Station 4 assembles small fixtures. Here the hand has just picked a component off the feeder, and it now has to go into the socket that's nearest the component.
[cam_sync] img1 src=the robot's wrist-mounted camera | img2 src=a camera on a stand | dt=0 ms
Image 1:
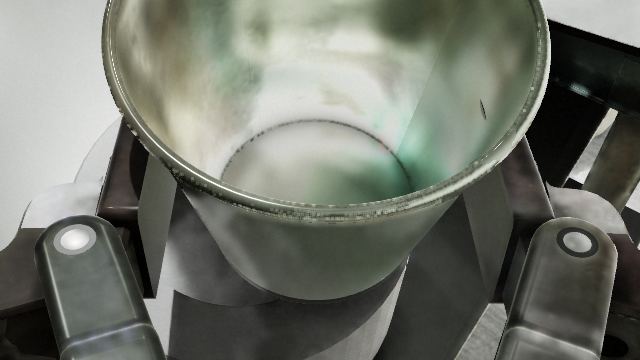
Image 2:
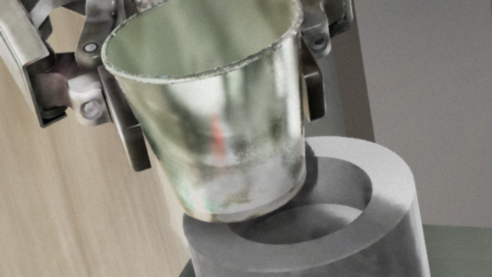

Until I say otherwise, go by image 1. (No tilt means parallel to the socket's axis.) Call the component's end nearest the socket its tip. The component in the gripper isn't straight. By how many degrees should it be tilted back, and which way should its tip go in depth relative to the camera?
2°, tip toward the camera

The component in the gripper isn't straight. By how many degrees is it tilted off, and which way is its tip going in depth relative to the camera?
2°, tip away from the camera

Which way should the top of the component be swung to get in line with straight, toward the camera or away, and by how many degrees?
Away from the camera, 2°

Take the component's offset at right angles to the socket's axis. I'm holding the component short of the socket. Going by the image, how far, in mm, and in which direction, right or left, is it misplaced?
17.0 mm, right

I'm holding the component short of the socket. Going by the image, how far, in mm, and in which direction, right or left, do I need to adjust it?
17.0 mm, left

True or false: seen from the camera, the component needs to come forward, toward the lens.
False

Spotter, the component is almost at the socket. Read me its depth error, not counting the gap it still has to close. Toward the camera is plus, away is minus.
+7.4 mm
